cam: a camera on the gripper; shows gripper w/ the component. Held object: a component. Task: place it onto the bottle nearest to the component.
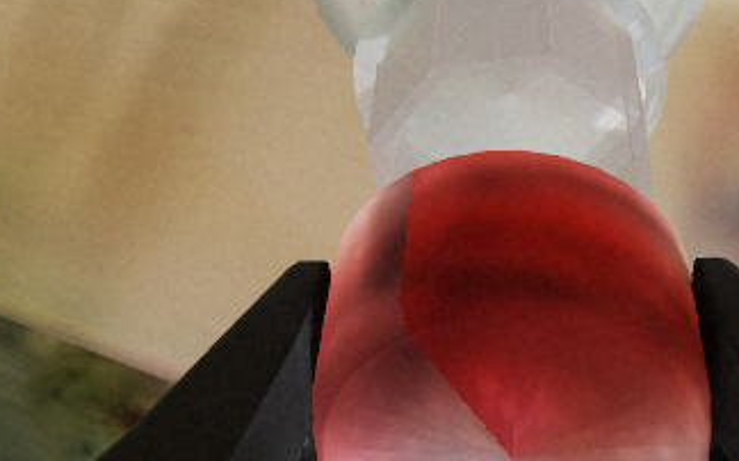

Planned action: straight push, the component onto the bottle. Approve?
Not yet. Shift the component 7 mm to the near side. Then guide it straight on.

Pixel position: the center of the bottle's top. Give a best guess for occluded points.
[510, 174]

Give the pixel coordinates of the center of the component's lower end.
[511, 296]

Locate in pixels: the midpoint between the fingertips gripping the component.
[512, 316]

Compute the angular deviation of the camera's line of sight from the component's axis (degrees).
44

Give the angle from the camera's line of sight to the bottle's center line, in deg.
38

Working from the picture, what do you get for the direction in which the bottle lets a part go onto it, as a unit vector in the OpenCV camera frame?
[0.00, -0.45, 0.89]

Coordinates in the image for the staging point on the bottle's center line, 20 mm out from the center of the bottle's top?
[514, 337]

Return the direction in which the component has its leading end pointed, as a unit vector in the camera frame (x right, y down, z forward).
[0.01, -0.46, 0.89]

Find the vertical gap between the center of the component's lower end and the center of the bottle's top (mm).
8

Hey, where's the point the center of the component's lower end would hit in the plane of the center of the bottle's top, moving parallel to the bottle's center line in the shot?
[510, 235]

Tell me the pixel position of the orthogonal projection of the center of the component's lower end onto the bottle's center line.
[511, 234]
